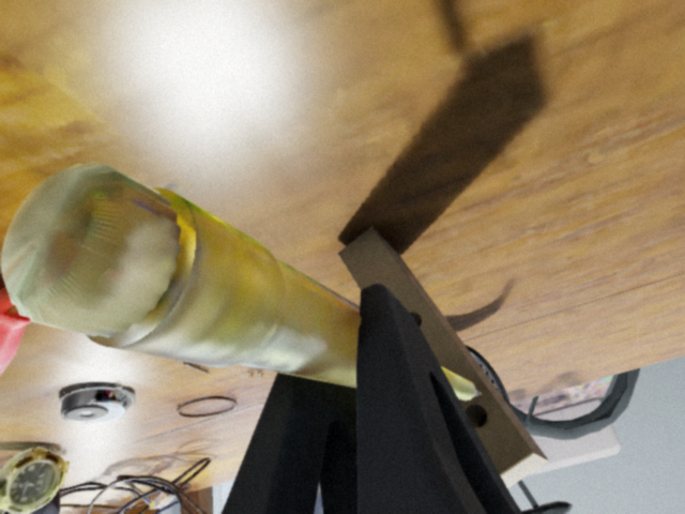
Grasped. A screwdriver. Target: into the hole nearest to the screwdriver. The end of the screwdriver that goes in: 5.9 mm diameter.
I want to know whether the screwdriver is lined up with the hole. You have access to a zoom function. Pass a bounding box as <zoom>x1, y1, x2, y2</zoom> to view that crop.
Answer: <zoom>420, 310, 540, 430</zoom>
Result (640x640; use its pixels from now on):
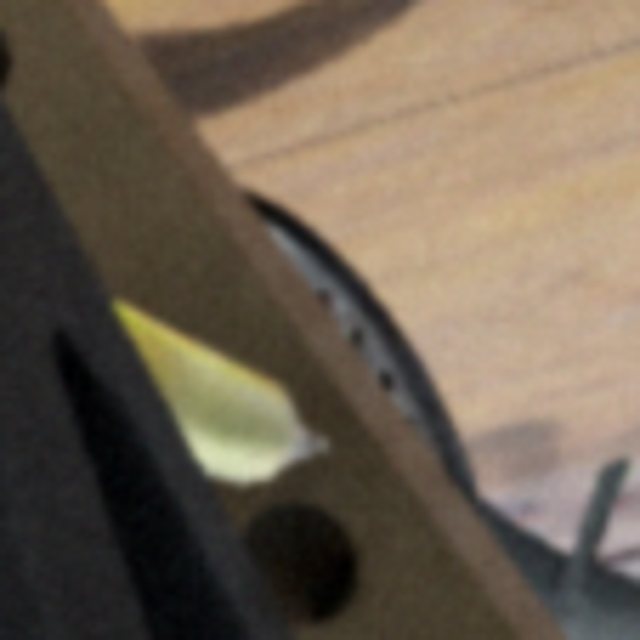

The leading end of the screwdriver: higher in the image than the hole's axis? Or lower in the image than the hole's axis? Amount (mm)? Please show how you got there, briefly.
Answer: Leading end at (306, 451), hole at (295, 563)
Gap along the axis ≈ 1.4 mm
Pushed straight in, it lands at (312, 455)
Its miss has a component of 106.8 px toward the top of the picture
Scale that way ≈ 17.38 px/mm
Offset = 106.8 / 17.38 = 6.1 mm
=> higher, 6.1 mm

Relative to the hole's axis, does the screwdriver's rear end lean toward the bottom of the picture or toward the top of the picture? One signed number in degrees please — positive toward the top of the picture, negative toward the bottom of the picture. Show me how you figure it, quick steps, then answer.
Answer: Leading end at (306, 451)
30 mm back along its center line: (173, 400)
If it were straight, that would be at (157, 346)
The difference has a component of 55.4 px toward the bottom of the picture
At about 20.06 px/mm, that's 55.4 / 20.06 = 2.8 mm
Its rear end leans asin(2.8 / 30) = 5° that way, so its leading end points toward the top of the picture
=> -5

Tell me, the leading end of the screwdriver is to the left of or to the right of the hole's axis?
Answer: right

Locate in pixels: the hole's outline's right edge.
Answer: (357, 559)

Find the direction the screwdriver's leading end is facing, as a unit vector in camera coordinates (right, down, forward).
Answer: [0.45, 0.31, 0.84]
